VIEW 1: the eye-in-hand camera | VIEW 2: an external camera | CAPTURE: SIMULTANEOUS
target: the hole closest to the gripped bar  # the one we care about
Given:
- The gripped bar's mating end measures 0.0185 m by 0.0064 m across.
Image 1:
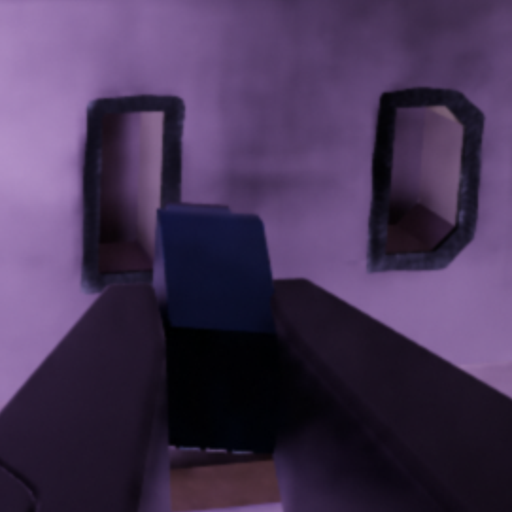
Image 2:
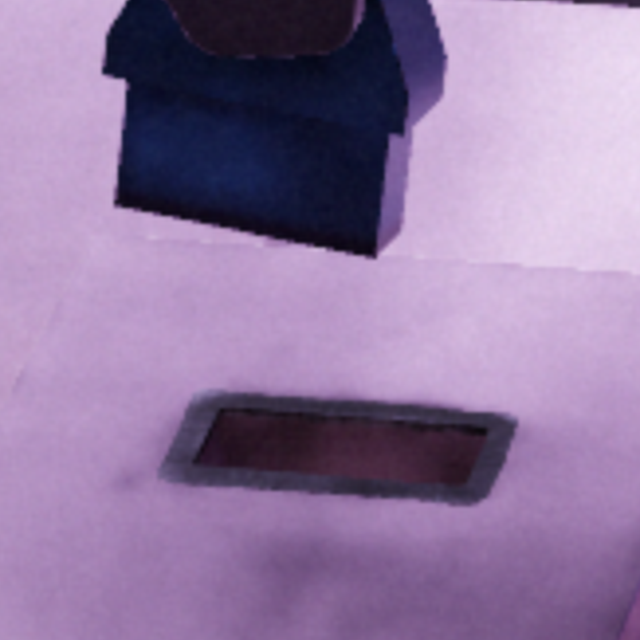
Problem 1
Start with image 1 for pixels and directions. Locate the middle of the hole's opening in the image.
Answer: (131, 193)
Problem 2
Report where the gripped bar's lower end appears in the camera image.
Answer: (191, 294)
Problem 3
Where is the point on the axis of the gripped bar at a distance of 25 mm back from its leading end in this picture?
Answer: (221, 387)
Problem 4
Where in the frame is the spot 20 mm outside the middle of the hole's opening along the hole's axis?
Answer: (189, 260)
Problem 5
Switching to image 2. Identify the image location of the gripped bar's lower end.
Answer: (257, 218)
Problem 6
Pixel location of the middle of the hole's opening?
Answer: (341, 446)
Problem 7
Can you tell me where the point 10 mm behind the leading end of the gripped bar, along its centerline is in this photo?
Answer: (273, 79)
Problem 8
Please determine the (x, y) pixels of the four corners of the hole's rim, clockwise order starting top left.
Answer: (219, 405), (493, 426), (466, 487), (190, 465)
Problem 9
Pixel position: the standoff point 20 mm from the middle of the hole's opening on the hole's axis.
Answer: (320, 197)
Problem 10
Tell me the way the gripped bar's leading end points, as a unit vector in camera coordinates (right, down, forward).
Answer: [-0.13, 0.94, 0.30]
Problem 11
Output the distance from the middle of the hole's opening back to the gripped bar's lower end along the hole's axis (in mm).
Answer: 18.5 mm
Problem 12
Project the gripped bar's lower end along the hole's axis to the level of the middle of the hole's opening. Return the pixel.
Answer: (278, 448)
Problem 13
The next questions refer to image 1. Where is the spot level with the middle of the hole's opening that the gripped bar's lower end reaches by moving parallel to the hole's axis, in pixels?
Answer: (137, 228)
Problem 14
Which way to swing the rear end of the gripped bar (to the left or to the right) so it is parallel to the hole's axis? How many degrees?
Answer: Right, 13.8°
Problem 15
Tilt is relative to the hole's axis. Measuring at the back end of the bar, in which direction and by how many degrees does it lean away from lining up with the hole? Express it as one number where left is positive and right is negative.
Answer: +13.8°
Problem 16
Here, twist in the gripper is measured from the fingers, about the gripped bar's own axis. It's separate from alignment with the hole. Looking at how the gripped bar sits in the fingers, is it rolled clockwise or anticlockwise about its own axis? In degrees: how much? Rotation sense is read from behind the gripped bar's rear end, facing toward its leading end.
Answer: Clockwise, 5.8°
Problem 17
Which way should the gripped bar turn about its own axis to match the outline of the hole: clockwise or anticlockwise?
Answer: Anticlockwise
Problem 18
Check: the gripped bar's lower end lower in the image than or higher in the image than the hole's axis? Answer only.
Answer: Lower
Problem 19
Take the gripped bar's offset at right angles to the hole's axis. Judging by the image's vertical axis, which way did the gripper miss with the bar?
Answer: Down
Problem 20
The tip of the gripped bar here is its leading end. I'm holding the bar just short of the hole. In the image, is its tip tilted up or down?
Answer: Down
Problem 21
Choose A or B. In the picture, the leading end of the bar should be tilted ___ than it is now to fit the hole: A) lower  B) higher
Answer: B
